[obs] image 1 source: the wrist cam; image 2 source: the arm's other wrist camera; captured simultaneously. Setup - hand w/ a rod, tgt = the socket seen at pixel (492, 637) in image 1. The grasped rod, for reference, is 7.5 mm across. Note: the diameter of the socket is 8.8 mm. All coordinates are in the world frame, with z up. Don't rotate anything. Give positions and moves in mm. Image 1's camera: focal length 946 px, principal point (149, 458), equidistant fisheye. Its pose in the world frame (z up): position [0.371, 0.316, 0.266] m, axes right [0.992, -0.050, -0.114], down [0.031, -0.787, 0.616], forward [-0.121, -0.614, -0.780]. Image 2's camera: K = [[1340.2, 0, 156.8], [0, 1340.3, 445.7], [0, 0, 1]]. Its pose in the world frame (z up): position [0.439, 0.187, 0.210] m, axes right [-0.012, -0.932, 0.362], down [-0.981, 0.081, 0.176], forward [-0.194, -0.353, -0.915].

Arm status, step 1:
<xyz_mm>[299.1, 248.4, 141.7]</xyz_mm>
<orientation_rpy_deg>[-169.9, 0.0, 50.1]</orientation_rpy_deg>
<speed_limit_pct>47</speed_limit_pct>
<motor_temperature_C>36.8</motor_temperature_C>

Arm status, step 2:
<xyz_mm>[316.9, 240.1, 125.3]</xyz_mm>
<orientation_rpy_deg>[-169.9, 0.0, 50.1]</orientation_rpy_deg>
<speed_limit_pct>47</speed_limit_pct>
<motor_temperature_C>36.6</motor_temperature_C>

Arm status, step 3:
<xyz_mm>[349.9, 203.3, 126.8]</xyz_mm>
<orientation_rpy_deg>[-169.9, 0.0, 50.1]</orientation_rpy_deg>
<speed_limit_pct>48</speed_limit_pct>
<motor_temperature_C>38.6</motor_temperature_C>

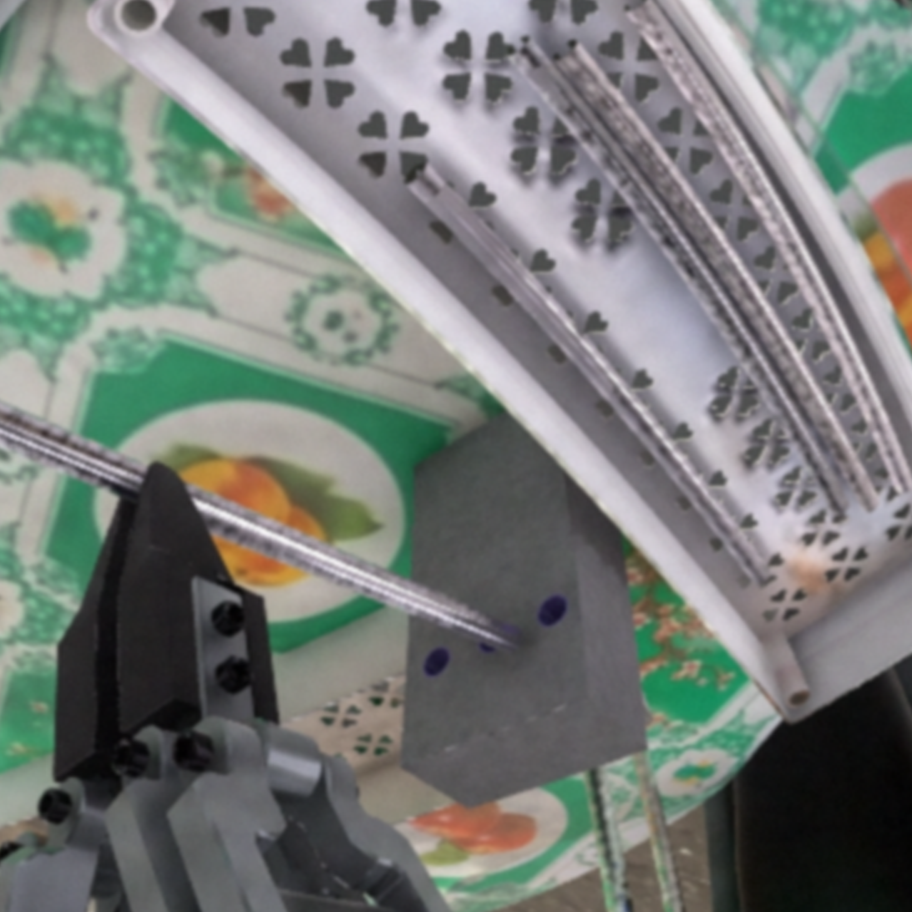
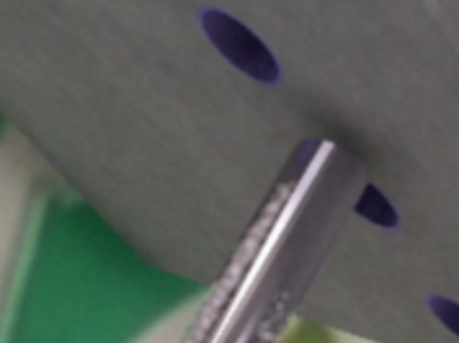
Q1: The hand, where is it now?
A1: [349.9, 203.3, 126.8]

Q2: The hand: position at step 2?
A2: [316.9, 240.1, 125.3]

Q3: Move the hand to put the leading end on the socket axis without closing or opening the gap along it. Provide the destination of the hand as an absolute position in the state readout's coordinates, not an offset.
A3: [345.0, 198.1, 119.9]

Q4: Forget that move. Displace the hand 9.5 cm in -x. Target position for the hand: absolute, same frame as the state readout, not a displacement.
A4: [254.9, 203.3, 126.8]
